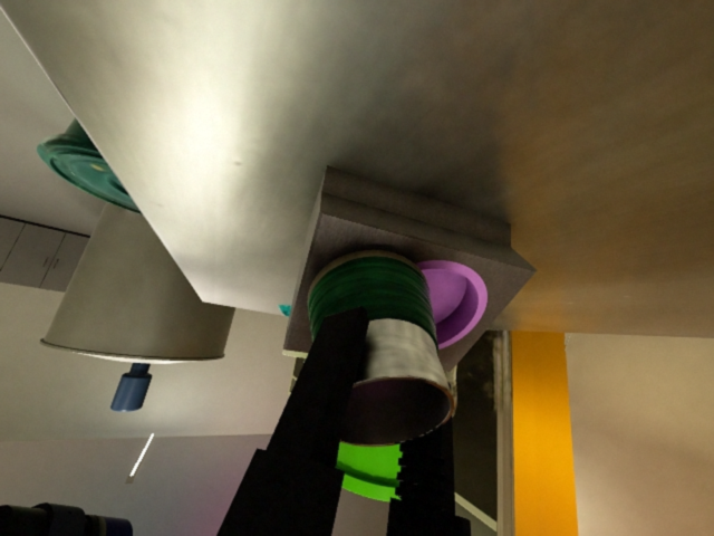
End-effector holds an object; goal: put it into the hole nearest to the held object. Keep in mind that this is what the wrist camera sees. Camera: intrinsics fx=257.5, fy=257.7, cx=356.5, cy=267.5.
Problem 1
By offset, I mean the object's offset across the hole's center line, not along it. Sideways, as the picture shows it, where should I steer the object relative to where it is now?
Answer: Further right
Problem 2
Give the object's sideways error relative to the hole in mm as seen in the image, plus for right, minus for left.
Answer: -24.5 mm
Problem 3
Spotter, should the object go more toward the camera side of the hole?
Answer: No
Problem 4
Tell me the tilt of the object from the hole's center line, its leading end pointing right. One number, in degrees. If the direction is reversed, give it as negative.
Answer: 1
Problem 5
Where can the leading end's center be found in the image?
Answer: (368, 301)
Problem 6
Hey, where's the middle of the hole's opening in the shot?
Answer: (423, 314)
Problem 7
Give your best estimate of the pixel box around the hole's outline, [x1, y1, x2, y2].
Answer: [368, 268, 478, 349]
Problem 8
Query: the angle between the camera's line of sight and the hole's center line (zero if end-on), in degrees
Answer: 48
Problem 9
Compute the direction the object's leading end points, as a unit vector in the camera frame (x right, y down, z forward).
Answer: [-0.07, -0.57, 0.82]
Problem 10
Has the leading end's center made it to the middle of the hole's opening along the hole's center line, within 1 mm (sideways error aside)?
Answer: No
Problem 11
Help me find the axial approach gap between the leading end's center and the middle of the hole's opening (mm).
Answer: 5.1
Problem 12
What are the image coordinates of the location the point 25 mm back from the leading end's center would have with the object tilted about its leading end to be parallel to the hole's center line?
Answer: (376, 342)
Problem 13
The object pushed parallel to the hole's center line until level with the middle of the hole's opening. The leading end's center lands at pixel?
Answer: (367, 294)
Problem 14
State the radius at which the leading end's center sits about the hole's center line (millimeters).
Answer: 35.0
